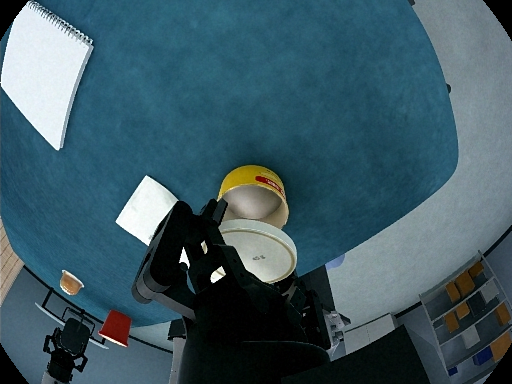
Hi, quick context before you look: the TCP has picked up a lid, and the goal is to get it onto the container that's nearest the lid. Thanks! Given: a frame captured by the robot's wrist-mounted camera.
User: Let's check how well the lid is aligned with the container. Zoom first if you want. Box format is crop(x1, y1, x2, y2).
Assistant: crop(150, 150, 320, 320)
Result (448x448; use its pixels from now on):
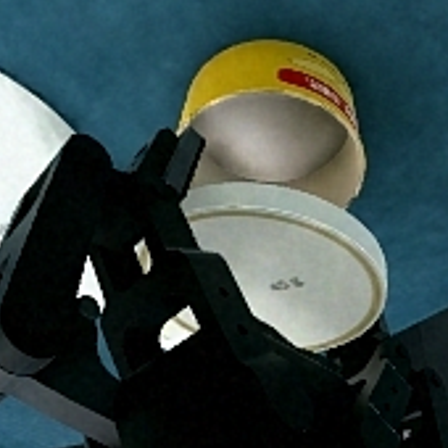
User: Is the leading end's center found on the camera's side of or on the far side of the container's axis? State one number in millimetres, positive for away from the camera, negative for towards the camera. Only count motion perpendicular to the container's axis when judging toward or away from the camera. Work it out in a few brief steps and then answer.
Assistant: Leading end at (261, 271), container at (266, 172)
Gap along the axis ≈ 44.6 mm
Pushed straight on, it lands at (266, 175)
Its miss has a component of 2.9 px away from the camera
Scale that way ≈ 2.06 px/mm
Offset = 2.9 / 2.06 = 1.4 mm
So: 1.4
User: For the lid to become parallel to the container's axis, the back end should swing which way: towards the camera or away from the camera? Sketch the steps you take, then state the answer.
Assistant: If it were straight, the lid would be seen about 52° from end-on
It's seen about 54° from end-on
Its back end leans 54 - 52 = 2° away from the camera, so its leading end points towards the camera
So: Towards
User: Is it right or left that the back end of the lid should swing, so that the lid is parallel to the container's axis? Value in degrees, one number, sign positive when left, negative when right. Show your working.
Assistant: Leading end at (261, 271)
10 mm back along its center line: (256, 297)
If it were straight, that would be at (260, 297)
The difference has a component of 3.3 px left
At about 3.42 px/mm, that's 3.3 / 3.42 = 1.0 mm
Its back end leans asin(1.0 / 10) = 6° that way, so its leading end points right
So: -6
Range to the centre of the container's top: 19.7 cm
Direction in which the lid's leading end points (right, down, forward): [0.11, -0.58, 0.80]
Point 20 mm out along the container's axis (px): (264, 211)
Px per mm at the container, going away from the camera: 2.1
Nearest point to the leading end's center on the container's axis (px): (262, 268)
